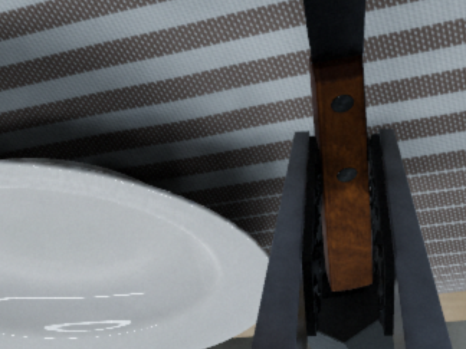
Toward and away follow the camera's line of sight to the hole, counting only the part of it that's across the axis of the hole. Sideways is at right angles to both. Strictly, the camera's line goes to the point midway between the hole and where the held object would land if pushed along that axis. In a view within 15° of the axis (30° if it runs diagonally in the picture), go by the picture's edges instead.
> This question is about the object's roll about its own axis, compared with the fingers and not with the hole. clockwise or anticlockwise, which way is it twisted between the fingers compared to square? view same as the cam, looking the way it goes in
anticlockwise
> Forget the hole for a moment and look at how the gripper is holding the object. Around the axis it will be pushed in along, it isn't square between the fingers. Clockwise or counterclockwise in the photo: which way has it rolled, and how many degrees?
counterclockwise, 12 degrees
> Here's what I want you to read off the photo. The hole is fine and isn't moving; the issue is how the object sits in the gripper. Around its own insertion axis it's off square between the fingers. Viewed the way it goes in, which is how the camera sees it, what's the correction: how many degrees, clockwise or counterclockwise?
12 degrees clockwise
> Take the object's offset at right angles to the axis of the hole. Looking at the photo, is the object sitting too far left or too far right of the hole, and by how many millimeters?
Too far right, 3 mm
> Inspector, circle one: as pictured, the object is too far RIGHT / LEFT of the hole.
Right
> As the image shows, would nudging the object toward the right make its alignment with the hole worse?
Yes
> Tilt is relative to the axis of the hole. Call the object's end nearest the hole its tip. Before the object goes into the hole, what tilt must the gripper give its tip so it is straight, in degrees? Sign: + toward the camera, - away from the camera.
+7°
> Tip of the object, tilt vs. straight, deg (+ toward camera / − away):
-7°
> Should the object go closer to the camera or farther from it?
Farther
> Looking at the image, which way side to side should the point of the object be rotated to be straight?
Right
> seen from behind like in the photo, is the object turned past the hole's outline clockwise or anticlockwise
anticlockwise
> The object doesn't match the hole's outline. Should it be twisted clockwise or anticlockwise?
clockwise
